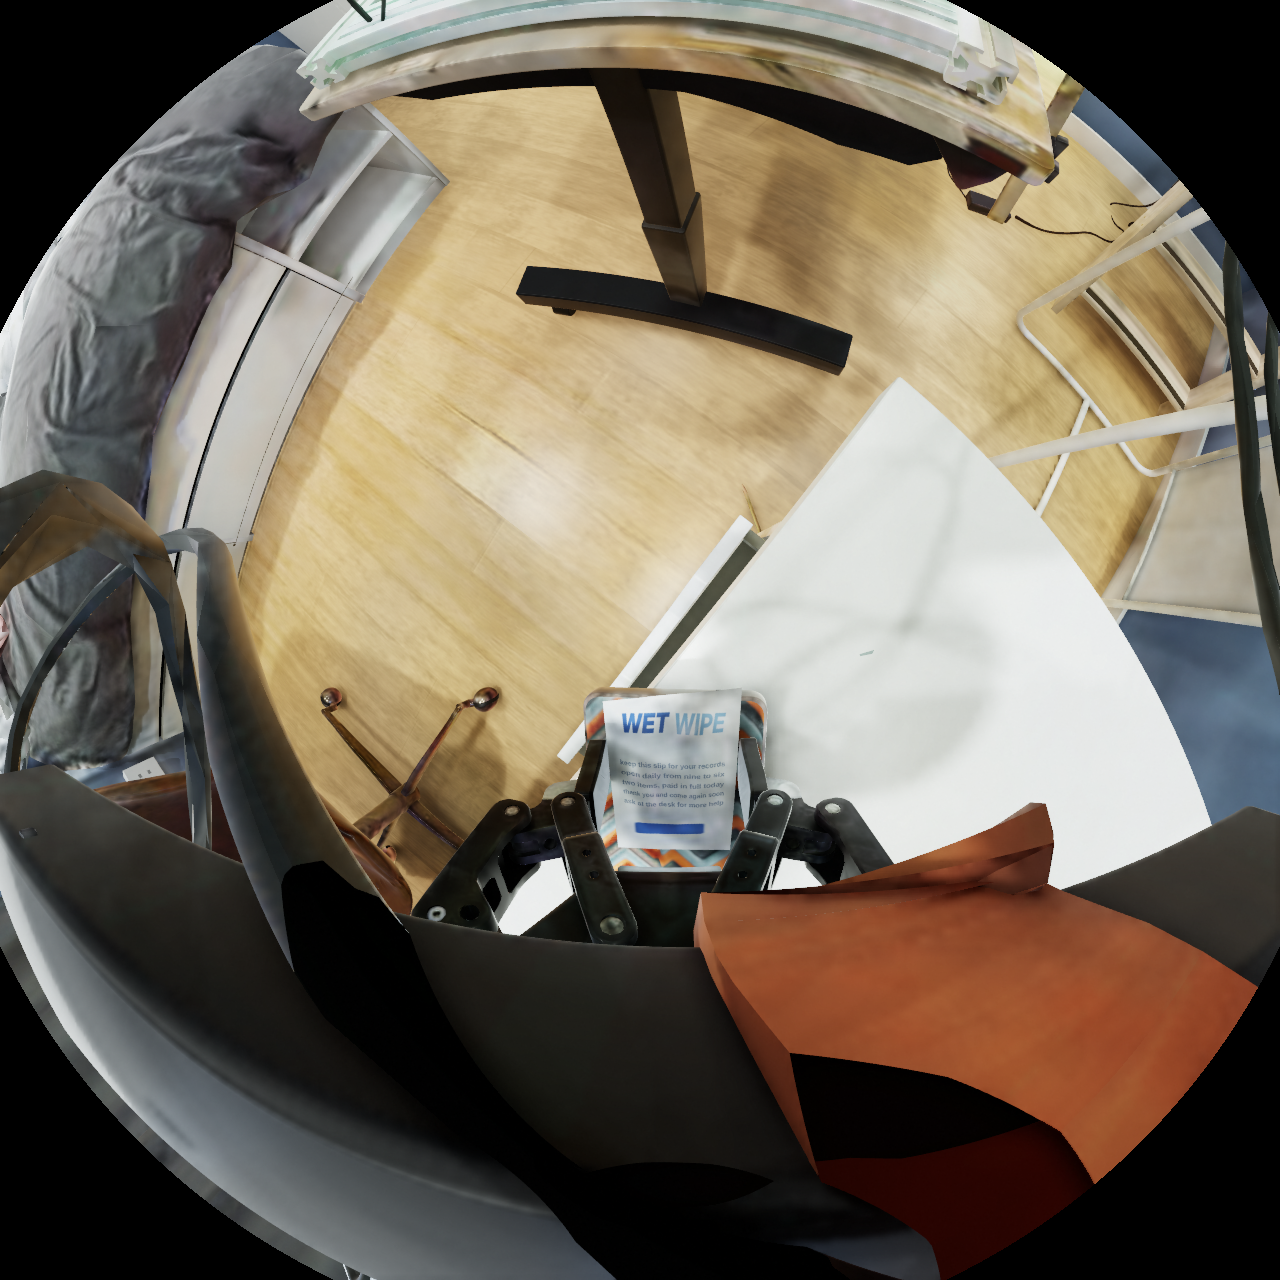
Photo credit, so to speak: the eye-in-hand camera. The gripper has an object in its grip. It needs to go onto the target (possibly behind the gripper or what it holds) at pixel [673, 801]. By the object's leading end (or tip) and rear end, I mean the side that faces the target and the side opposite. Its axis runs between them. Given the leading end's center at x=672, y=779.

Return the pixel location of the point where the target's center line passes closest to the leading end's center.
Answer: x=670, y=812
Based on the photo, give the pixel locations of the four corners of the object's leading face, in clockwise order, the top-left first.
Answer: x=602, y=692, x=741, y=692, x=730, y=849, x=617, y=846
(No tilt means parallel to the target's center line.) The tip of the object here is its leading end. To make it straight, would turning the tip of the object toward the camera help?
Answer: No
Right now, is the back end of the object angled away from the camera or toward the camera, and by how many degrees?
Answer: Away from the camera, 9 degrees
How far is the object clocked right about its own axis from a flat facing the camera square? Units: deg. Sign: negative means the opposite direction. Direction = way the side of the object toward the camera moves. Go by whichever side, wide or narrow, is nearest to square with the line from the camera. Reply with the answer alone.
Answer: -5
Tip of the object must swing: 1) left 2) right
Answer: 2
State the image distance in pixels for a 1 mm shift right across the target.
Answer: 2.2
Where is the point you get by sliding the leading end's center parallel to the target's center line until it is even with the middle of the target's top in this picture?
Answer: x=675, y=769
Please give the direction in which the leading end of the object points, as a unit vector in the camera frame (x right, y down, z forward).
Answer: [0.11, -0.37, 0.92]
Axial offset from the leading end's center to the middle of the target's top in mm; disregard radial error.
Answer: 10.1 mm
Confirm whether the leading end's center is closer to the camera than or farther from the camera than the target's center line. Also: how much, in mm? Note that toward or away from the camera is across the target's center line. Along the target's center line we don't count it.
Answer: 16.7 mm closer
